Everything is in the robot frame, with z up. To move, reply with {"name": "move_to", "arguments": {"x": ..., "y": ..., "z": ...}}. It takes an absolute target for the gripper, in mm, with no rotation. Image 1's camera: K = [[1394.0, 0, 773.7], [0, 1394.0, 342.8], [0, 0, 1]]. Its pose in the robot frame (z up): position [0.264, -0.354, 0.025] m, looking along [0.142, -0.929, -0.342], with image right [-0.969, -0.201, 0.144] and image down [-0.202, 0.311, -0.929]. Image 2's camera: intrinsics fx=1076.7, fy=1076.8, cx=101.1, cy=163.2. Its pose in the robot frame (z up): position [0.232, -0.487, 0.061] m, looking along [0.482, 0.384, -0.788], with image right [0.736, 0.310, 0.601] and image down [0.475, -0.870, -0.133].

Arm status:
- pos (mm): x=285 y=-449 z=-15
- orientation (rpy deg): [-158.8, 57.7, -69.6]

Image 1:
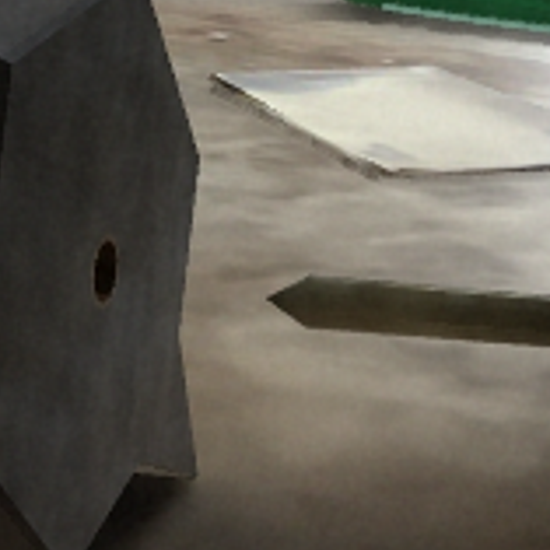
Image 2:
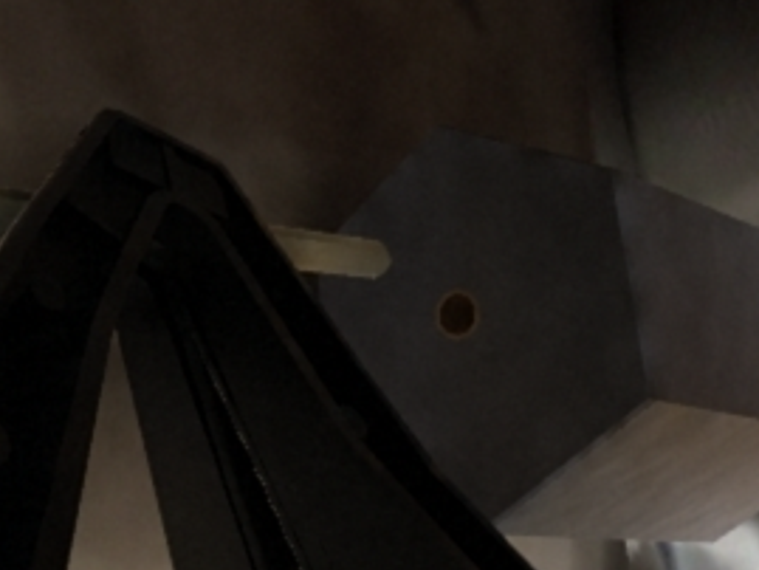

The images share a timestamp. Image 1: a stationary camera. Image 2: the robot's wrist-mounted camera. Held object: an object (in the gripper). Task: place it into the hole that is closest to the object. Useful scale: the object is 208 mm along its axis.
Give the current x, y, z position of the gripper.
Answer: x=285 y=-449 z=-15
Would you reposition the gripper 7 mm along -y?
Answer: {"name": "move_to", "arguments": {"x": 285, "y": -456, "z": -15}}
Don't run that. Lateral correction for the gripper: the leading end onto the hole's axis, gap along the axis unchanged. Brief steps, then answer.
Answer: Now at x=285 y=-449 z=-15
Move by x=1 y=-4 z=-1
x: 285 + 1 = 286
y: -449 - 4 = -453
z: -15 - 1 = -16
Final answer: {"name": "move_to", "arguments": {"x": 286, "y": -453, "z": -16}}
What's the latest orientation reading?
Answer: [-158.8, 57.7, -69.6]
